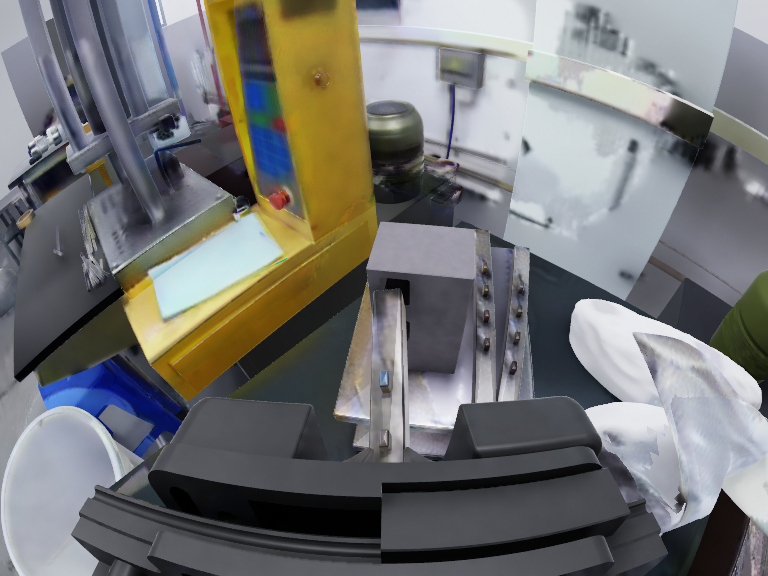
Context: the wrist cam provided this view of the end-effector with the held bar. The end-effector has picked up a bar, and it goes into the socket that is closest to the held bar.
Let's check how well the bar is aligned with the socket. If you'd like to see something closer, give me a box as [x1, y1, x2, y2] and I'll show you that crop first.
[300, 250, 510, 460]
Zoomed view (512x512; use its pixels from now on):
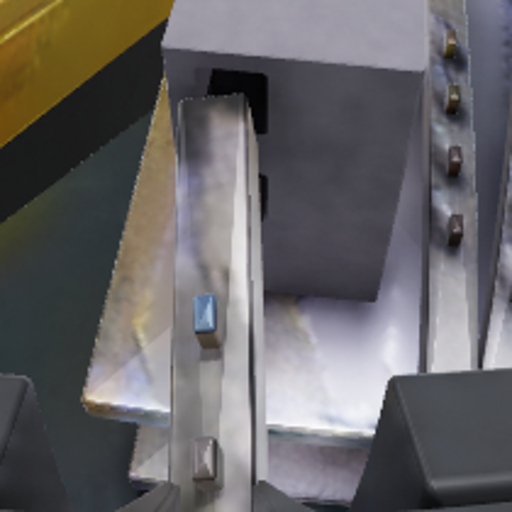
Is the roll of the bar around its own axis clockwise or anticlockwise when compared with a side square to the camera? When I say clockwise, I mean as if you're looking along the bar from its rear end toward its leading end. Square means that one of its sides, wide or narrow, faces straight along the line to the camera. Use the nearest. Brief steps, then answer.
Across its leading end, its midline runs from [186, 125] to [252, 118]
Square to the camera, that would run from [185, 122] to [252, 121]
So it's rolled about 9° anticlockwise
Answer: Anticlockwise
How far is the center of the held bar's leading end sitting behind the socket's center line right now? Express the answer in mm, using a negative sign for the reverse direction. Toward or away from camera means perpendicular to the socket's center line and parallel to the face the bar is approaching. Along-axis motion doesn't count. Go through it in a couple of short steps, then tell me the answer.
Leading end at [219, 121], socket at [231, 102]
Gap along the axis ≈ 6.4 mm
Pushed straight in, it lands at [223, 102]
Its miss has a component of 1.6 px away from the viewer
Scale that way ≈ 2.66 px/mm
Offset = 1.6 / 2.66 = 0.6 mm
Answer: +0.6
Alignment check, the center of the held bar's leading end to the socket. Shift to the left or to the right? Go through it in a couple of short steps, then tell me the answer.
Leading end at [219, 121], socket at [231, 102]
Gap along the axis ≈ 6.4 mm
Pushed straight in, it lands at [223, 102]
Its miss has a component of 8.3 px to the left
Scale that way ≈ 4.1 px/mm
Offset = 8.3 / 4.1 = 2.0 mm
Answer: Right
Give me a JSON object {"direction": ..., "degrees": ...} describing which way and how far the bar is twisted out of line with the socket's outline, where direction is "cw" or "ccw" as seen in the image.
{"direction": "ccw", "degrees": 7}
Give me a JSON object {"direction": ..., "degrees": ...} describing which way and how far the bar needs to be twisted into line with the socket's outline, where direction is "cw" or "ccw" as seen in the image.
{"direction": "cw", "degrees": 7}
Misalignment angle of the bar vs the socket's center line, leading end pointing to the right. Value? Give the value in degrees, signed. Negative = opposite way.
-10
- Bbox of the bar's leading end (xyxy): [177, 90, 257, 150]
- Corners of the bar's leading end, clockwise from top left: [177, 97], [246, 90], [257, 144], [194, 150]
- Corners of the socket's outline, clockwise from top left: [193, 66], [267, 73], [267, 135], [199, 128]
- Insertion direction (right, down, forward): [0.18, -0.74, 0.65]
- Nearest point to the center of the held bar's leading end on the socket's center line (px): [227, 122]
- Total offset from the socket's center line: 2.1 mm
